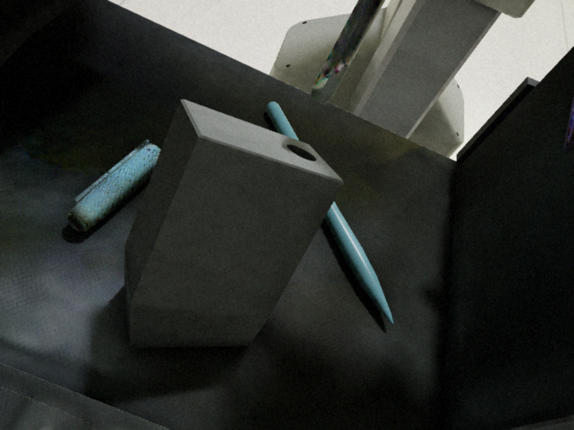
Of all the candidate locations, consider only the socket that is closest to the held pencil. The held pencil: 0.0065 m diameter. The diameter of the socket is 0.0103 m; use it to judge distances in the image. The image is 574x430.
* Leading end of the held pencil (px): [317, 101]
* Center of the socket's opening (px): [301, 152]
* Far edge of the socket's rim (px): [303, 149]
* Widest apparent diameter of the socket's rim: 33 px
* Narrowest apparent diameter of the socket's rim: 8 px
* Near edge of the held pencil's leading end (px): [317, 101]
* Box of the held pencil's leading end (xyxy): [308, 96, 325, 105]
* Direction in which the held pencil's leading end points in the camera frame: [-0.47, 0.85, 0.23]
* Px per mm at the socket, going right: 3.2
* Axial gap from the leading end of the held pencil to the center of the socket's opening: 16.7 mm
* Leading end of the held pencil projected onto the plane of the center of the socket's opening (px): [292, 151]
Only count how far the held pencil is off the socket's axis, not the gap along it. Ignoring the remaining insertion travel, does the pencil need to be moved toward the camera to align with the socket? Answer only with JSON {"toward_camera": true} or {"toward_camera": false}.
{"toward_camera": false}
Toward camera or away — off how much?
4.4 mm toward the camera.
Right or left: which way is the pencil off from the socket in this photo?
It's off to the left.
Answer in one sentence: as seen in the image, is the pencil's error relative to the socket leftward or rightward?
Its error is leftward.
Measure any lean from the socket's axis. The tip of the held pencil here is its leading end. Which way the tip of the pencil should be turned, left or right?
It should be turned to the right.
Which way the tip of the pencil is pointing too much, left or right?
It points too much to the left.
